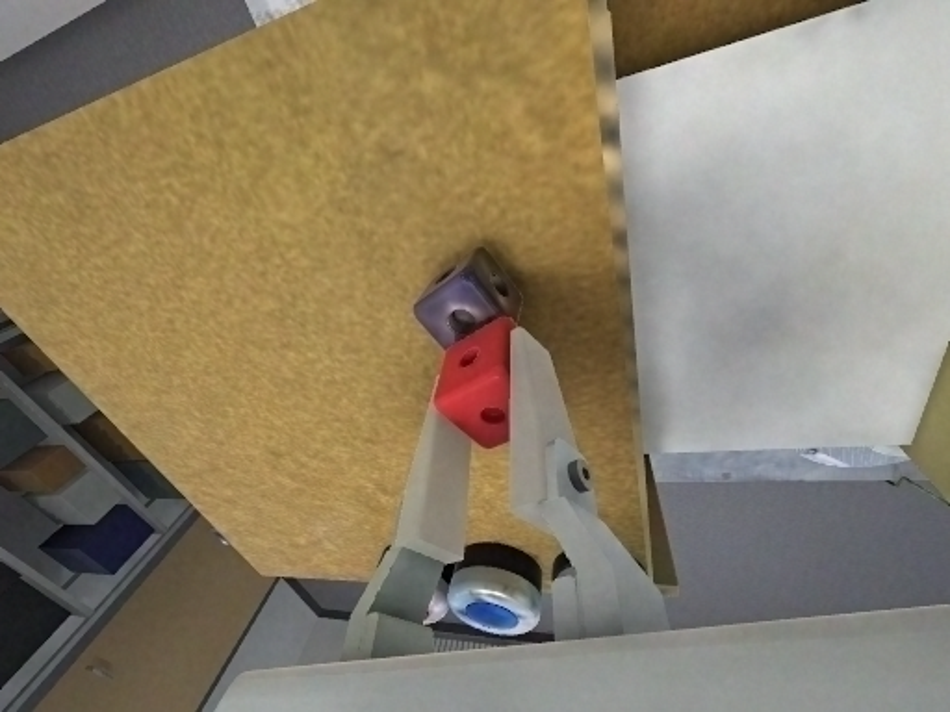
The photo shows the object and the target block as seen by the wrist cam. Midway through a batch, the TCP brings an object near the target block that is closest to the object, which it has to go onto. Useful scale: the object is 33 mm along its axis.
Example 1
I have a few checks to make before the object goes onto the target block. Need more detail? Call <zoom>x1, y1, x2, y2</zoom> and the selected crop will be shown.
<zoom>360, 190, 660, 490</zoom>
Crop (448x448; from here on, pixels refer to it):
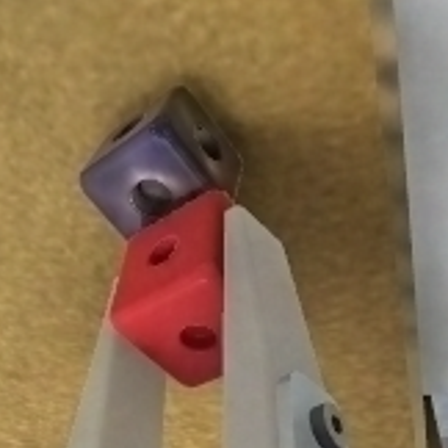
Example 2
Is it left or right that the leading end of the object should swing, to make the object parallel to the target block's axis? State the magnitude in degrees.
right, 7 degrees
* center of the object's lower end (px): [207, 248]
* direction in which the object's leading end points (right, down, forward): [0.11, -0.66, 0.75]
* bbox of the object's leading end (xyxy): [126, 181, 288, 303]
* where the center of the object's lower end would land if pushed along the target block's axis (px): [210, 239]
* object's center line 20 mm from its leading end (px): [202, 299]
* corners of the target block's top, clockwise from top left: [72, 184], [157, 123], [232, 215], [145, 264]
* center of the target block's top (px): [150, 199]
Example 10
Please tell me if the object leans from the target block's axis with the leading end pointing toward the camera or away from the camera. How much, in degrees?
toward, 5 degrees
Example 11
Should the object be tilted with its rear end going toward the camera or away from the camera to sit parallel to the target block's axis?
toward
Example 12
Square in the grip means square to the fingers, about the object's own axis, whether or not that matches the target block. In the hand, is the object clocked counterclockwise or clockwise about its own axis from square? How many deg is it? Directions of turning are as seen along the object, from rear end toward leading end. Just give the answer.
clockwise, 2 degrees
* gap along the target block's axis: 0.47 cm
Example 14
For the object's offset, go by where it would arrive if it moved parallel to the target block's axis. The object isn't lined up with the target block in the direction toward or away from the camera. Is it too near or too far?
Too far
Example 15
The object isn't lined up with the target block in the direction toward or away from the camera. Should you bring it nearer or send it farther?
Nearer
